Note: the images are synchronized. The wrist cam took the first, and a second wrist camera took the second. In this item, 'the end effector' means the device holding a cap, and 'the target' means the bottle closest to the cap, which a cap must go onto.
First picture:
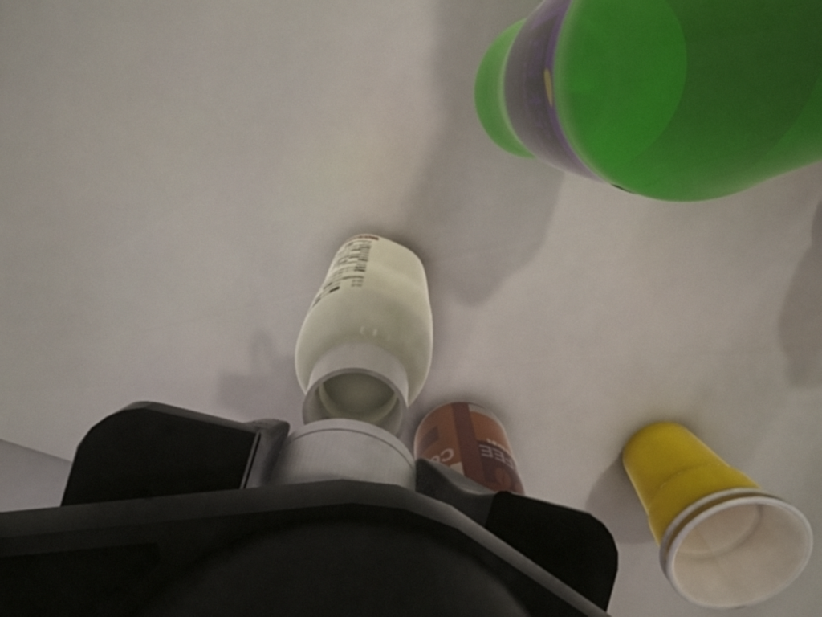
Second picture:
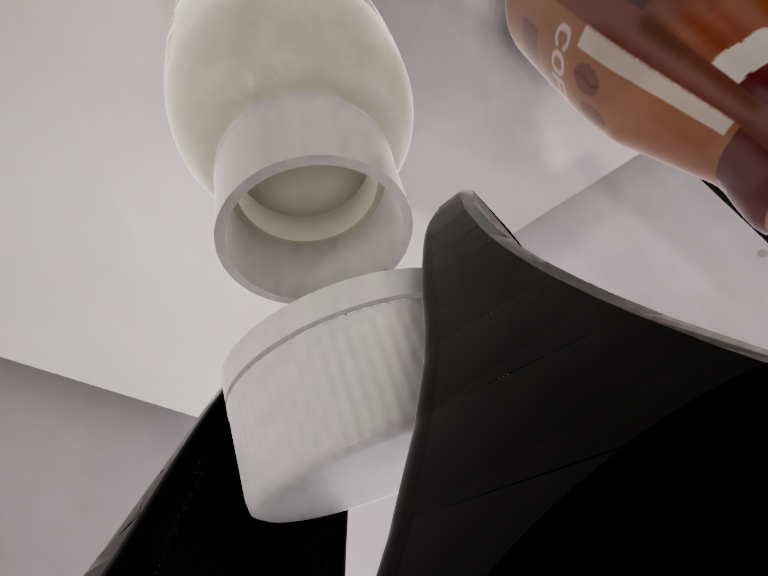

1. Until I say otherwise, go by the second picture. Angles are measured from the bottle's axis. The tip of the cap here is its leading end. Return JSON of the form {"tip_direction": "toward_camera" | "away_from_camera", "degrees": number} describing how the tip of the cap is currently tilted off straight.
{"tip_direction": "toward_camera", "degrees": 9.4}
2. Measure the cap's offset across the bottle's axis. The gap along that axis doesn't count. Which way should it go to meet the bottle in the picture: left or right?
Left
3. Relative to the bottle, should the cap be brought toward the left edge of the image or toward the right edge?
It should be brought toward the left edge.
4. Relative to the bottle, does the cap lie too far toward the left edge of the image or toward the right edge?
It lies too far toward the right edge.
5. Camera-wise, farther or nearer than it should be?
Farther
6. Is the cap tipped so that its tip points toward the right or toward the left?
Its tip points toward the left.
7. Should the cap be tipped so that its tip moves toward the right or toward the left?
Its tip should move toward the right.
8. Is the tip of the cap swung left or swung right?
It's swung left.
